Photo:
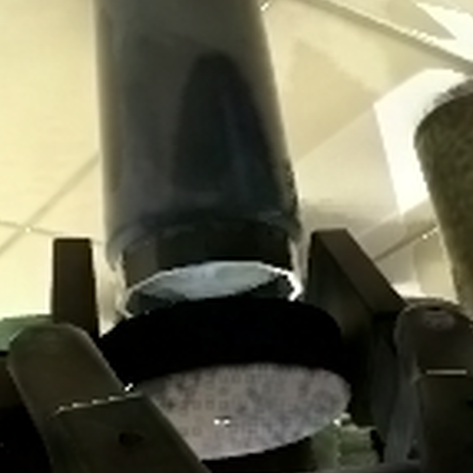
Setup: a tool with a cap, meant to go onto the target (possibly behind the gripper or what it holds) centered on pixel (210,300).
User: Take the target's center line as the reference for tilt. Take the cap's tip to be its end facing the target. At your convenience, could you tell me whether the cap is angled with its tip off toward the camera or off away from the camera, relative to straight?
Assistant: Away
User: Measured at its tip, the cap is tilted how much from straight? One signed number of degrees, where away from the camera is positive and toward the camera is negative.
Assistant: +6°
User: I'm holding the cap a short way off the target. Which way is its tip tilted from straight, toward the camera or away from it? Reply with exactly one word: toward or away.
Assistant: away
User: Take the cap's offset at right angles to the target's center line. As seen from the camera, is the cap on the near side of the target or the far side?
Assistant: near
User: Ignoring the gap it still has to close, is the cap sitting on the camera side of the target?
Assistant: Yes
